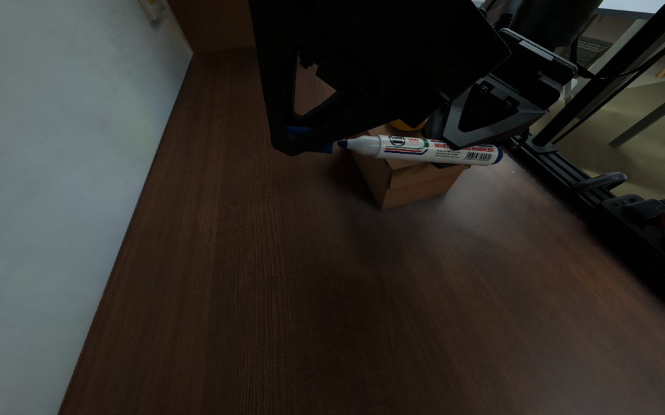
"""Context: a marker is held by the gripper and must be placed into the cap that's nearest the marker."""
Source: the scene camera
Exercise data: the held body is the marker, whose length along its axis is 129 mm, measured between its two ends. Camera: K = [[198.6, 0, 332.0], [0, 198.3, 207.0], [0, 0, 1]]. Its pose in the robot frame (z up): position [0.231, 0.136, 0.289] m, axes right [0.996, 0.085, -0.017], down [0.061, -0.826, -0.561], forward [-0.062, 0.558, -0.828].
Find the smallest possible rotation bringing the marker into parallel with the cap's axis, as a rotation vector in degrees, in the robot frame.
[-1, -7, -10]

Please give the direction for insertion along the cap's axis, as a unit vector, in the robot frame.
[-1.00, 0.00, 0.06]

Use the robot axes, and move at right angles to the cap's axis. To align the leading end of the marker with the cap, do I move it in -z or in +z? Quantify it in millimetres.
0.1 mm +z

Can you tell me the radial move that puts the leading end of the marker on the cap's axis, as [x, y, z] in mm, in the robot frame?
[0.0, 0.7, 0.1]

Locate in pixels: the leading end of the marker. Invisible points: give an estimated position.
[337, 143]

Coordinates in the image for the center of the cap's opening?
[332, 142]

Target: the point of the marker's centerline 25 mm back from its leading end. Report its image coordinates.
[372, 146]

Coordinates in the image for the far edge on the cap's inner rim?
[333, 142]

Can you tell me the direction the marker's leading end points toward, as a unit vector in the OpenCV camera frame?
[-0.98, -0.02, -0.19]

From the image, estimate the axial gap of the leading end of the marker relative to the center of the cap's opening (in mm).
2.9

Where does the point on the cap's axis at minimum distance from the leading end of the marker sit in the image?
[337, 142]

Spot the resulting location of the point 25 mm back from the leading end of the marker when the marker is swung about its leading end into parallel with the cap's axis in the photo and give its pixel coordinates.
[374, 146]

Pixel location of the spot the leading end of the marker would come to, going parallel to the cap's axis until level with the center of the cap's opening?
[332, 142]
